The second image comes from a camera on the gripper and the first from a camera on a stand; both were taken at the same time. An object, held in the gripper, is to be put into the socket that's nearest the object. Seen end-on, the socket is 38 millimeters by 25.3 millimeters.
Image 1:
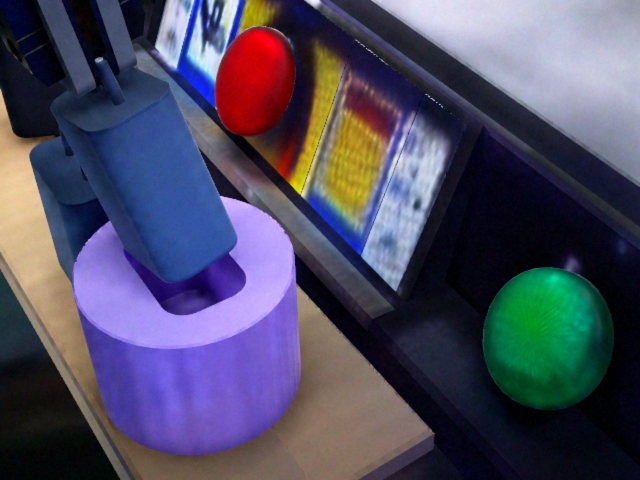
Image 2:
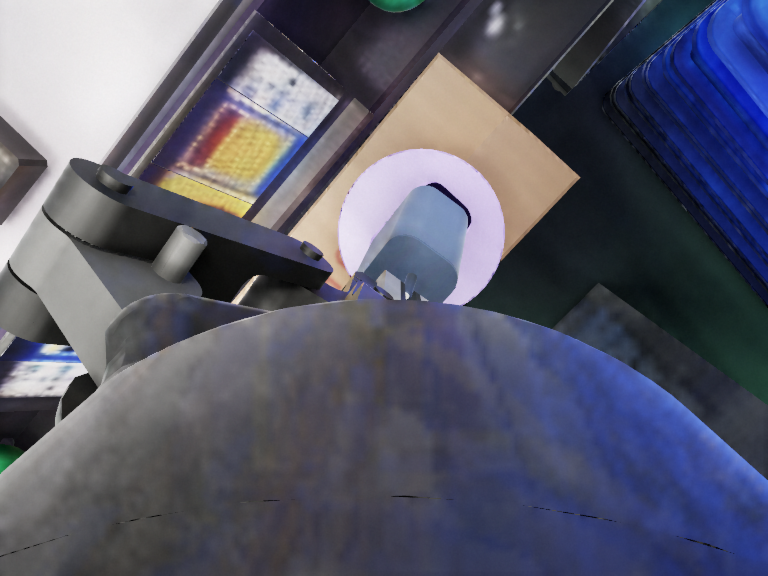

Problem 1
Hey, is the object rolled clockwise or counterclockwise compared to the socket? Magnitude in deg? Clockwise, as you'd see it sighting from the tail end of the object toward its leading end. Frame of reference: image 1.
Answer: 4° counterclockwise

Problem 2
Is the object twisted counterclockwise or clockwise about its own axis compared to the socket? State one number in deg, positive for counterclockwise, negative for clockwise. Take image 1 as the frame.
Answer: 4

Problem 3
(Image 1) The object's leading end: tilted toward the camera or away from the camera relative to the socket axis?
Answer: toward

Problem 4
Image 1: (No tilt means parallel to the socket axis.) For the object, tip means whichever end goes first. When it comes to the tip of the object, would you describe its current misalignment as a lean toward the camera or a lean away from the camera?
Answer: Toward

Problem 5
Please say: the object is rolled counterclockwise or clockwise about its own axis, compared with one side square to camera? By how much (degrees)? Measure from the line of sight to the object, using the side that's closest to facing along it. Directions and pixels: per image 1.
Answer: 14° counterclockwise

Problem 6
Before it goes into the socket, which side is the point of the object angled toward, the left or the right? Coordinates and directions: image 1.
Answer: It's angled toward the right.

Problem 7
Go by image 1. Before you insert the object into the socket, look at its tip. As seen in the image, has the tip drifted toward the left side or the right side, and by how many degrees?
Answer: The right side, 15 degrees
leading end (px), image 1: (181, 244)
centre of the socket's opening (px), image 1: (183, 263)
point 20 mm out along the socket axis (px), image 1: (175, 209)
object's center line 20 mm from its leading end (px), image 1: (152, 186)
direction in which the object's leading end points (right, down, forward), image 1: [0.31, 0.79, 0.53]
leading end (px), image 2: (418, 234)
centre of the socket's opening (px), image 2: (419, 234)
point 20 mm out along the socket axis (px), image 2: (414, 238)
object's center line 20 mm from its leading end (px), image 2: (410, 257)
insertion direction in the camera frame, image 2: [0.14, -0.15, 0.98]
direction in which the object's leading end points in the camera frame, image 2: [0.18, -0.45, 0.88]
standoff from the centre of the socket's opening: 7.4 mm
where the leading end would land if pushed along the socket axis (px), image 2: (420, 233)
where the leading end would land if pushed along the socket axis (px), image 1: (184, 264)
